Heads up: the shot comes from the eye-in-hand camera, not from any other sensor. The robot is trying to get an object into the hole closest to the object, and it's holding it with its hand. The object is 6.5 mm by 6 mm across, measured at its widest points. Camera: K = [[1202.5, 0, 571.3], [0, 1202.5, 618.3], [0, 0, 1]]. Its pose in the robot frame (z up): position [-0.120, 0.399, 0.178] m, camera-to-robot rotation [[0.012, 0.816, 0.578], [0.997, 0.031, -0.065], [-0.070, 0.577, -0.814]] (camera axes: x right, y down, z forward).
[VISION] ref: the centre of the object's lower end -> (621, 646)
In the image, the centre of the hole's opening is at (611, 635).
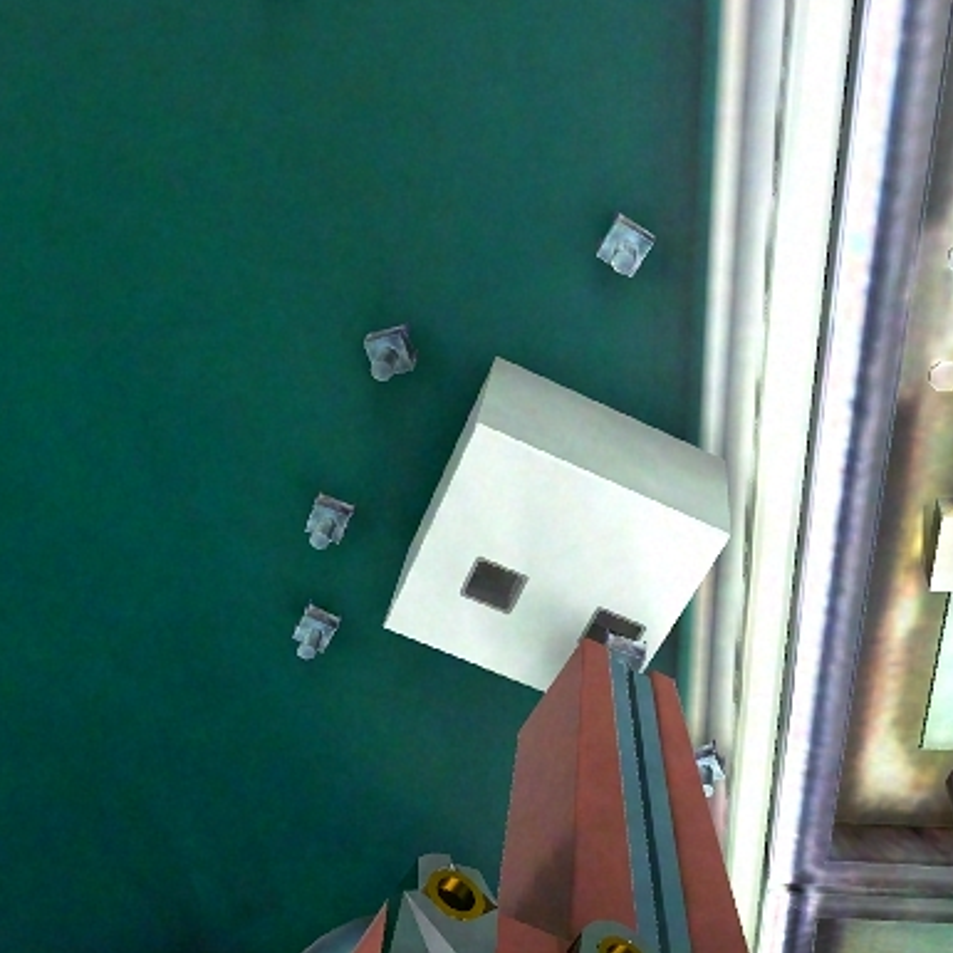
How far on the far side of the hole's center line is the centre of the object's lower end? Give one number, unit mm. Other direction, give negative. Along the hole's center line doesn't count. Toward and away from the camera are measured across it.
0
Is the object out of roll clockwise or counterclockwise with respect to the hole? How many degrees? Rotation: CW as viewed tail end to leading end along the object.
5 deg counterclockwise
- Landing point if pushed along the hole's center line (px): (621, 634)
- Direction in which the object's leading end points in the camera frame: [0.08, -0.62, 0.78]
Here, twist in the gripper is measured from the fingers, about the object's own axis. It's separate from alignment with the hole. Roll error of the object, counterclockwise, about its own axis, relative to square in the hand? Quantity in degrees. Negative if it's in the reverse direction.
+11
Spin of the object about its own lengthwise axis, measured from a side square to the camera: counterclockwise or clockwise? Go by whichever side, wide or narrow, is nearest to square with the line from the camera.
Clockwise
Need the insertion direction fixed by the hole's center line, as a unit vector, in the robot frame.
[0.00, 0.00, -1.00]
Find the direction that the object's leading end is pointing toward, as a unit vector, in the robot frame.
[-0.05, 0.01, -1.00]
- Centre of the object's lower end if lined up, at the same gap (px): (610, 647)
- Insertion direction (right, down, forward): [0.07, -0.58, 0.81]
